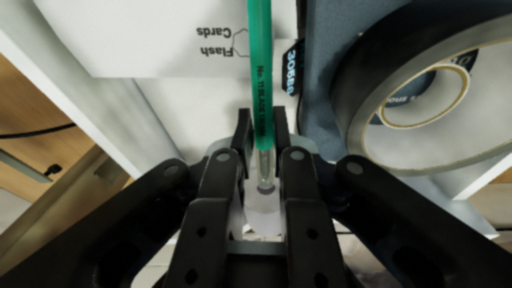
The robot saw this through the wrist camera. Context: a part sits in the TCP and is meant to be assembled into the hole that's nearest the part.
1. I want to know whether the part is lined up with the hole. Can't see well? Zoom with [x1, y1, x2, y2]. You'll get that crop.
[220, 110, 320, 210]
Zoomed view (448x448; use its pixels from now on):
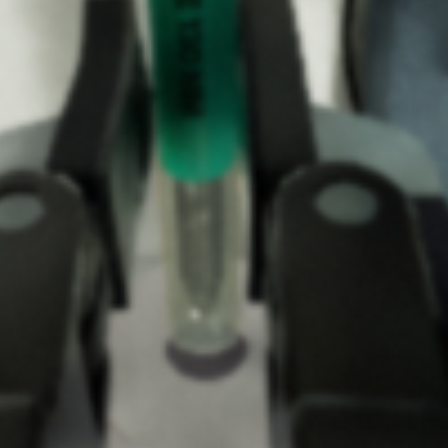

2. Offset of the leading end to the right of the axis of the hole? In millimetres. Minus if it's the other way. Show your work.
Leading end at [204, 344], hole at [206, 348]
Gap along the axis ≈ 4.6 mm
Pushed straight in, it lands at [206, 357]
Its miss has a component of 1.4 px to the left
Scale that way ≈ 5.22 px/mm
Offset = 1.4 / 5.22 = 0.3 mm
Final answer: -0.3

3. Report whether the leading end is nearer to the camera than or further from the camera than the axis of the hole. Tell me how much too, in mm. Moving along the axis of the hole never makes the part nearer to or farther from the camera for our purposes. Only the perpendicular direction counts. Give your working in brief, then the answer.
Leading end at [204, 344], hole at [206, 348]
Gap along the axis ≈ 4.6 mm
Pushed straight in, it lands at [206, 357]
Its miss has a component of 9.0 px nearer to the camera
Scale that way ≈ 4.54 px/mm
Offset = 9.0 / 4.54 = 2.0 mm
Final answer: 2.0 mm nearer

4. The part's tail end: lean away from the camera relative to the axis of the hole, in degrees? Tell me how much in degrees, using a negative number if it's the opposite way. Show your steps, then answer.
Leading end at [204, 344]
50 mm back along its center line: [197, 129]
If it were straight, that would be at [187, 147]
The difference has a component of 18.6 px further from the camera
At about 4.6 px/mm, that's 18.6 / 4.6 = 4.0 mm
Its tail end leans asin(4.0 / 50) = 5° that way, so its leading end points nearer to the camera
Final answer: 5

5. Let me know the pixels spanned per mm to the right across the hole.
5.2

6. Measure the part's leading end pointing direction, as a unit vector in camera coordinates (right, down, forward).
[0.06, 0.79, 0.62]

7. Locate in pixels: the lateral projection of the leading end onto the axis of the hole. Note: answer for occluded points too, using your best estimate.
[205, 335]

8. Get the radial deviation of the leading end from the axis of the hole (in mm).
2.0
